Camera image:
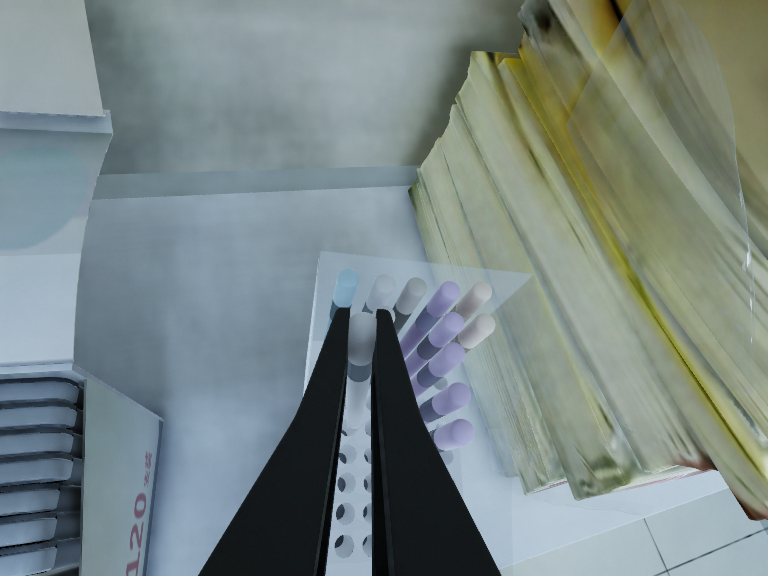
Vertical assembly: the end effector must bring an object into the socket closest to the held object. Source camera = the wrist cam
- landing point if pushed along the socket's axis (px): (353, 421)
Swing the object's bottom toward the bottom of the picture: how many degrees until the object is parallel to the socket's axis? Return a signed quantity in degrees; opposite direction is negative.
0
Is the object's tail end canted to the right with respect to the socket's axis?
no
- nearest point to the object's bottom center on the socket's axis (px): (349, 426)
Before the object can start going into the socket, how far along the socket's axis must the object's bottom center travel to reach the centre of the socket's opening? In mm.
Can't tell exactly from nearly end-on: roughly 0 to 16 mm. A side view would help.
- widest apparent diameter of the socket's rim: 18 px
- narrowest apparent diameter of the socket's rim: 17 px
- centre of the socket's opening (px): (348, 427)
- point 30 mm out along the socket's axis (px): (356, 417)
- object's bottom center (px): (354, 421)
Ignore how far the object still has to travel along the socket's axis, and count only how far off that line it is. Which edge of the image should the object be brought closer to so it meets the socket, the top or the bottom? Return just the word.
bottom
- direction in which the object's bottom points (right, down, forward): [-0.08, 0.47, 0.88]
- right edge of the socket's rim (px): (357, 427)
